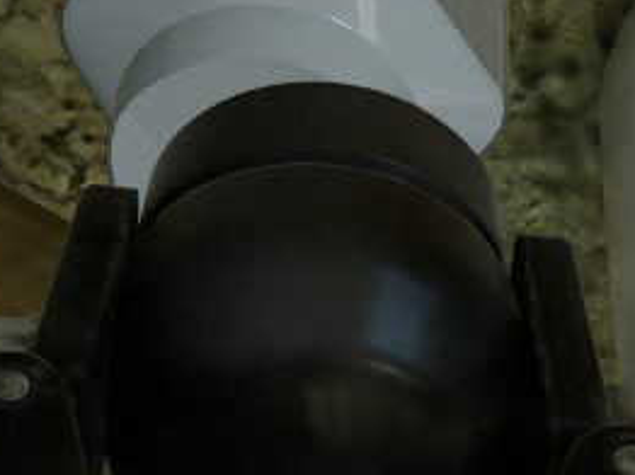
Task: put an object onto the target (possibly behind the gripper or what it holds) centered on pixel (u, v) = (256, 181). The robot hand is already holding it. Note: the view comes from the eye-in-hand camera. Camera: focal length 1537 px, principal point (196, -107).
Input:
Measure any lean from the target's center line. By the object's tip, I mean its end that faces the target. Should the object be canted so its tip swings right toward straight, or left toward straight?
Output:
Right

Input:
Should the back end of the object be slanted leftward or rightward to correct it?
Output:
It should be slanted leftward.

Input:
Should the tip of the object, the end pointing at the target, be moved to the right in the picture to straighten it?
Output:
Yes

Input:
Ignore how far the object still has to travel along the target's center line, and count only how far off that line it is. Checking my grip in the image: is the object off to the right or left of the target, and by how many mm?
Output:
Right, 9.4 mm
